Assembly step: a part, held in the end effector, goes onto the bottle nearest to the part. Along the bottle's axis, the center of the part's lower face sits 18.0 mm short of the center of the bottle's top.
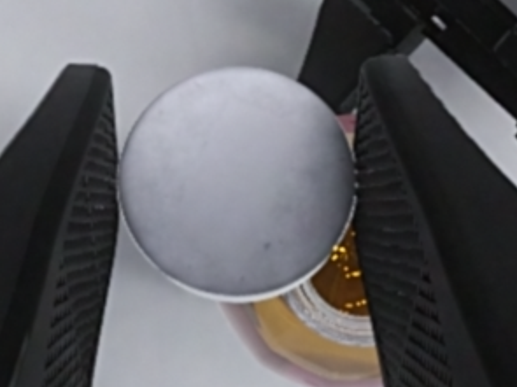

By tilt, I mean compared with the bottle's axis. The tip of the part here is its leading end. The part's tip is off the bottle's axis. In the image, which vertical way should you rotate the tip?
Up
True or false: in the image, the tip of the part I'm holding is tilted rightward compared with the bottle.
False
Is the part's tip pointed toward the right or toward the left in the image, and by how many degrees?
Toward the left, 4°
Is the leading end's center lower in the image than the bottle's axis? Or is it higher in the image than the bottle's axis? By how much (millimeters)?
10.3 mm higher
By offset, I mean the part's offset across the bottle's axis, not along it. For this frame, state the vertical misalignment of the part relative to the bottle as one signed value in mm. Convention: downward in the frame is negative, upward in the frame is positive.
+10.3 mm
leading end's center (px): [238, 194]
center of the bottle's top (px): [367, 263]
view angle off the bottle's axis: 3°
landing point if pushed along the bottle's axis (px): [249, 200]
